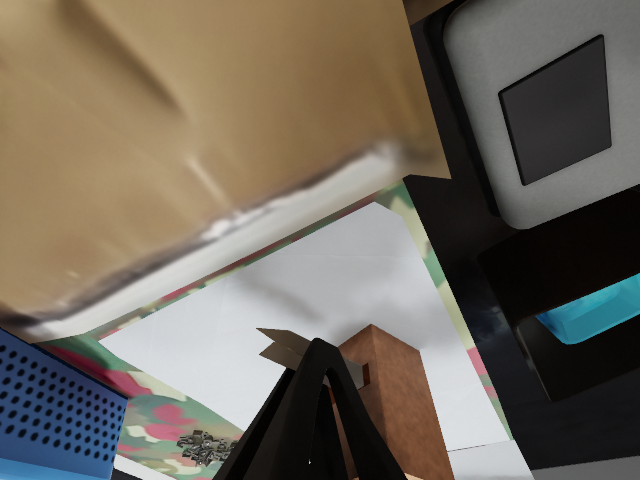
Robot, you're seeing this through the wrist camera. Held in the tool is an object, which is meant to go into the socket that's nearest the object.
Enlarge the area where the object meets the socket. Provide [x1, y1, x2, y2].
[280, 320, 400, 440]
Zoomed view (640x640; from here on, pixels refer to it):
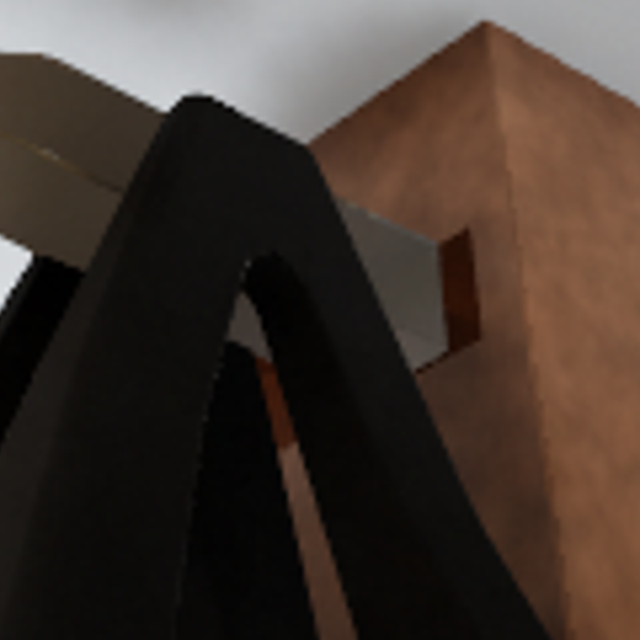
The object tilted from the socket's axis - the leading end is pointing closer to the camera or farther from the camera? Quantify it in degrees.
0 deg
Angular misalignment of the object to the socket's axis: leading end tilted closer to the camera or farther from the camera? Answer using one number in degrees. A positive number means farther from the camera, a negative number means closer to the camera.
0
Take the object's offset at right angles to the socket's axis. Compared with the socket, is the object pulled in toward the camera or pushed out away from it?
Pulled in
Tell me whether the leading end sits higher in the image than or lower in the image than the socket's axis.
Lower
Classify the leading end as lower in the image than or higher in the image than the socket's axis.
Lower
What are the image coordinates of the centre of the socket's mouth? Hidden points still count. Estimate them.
(430, 307)
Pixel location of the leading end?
(400, 322)
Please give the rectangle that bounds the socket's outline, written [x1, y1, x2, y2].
[382, 225, 482, 390]
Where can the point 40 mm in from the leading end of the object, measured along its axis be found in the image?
(50, 160)
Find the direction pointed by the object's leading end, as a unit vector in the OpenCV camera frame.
[0.79, 0.51, 0.35]
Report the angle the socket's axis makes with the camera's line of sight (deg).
51 deg
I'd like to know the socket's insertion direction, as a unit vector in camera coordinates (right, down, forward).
[0.79, 0.51, 0.34]
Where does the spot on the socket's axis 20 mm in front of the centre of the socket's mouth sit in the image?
(273, 232)
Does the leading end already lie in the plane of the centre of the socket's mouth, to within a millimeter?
No
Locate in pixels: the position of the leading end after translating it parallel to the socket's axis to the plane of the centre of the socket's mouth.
(452, 347)
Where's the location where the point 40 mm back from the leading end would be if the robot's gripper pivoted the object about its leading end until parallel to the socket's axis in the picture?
(50, 159)
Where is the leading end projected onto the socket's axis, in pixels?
(379, 283)
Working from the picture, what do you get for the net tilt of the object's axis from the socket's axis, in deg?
0 deg
